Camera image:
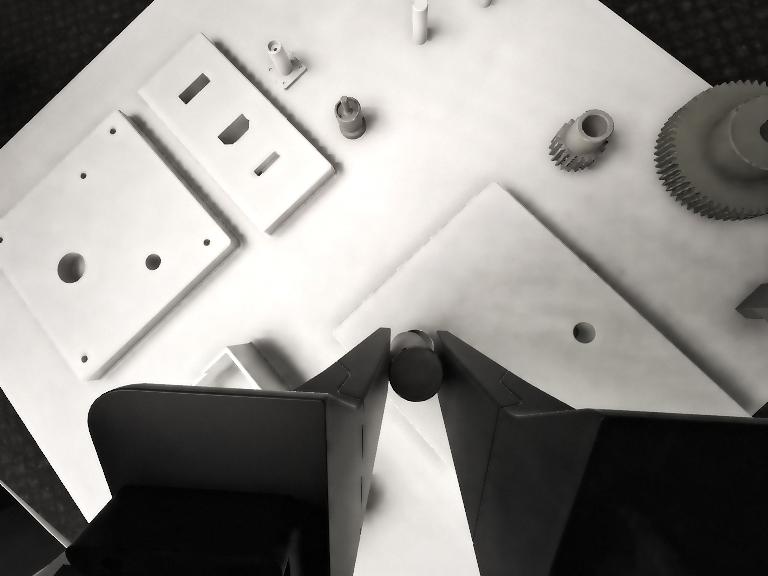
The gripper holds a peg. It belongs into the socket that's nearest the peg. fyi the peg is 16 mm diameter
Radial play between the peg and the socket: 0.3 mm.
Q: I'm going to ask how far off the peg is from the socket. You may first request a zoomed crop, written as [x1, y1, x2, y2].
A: [360, 290, 460, 390]
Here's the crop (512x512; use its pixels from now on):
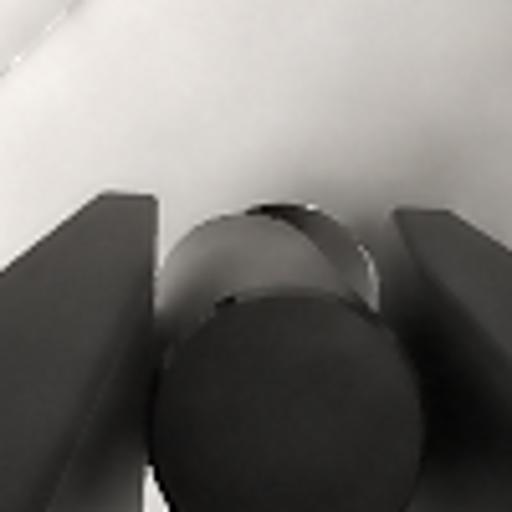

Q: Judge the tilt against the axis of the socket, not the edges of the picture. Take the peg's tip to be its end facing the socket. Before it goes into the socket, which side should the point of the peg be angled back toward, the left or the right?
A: It should be angled back toward the right.

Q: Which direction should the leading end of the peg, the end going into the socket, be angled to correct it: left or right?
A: right

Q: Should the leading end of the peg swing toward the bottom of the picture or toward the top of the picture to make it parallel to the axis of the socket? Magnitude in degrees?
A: Down, 2.3 degrees

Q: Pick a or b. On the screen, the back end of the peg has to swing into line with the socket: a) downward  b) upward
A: b

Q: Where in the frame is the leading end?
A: (244, 304)

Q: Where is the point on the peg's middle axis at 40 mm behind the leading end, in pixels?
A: (275, 397)

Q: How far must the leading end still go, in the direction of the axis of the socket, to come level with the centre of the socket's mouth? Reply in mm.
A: Can't tell exactly from nearly end-on: about 0 to 13 mm. A look from the side would help.

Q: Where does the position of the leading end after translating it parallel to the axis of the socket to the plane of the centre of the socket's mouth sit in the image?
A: (245, 301)
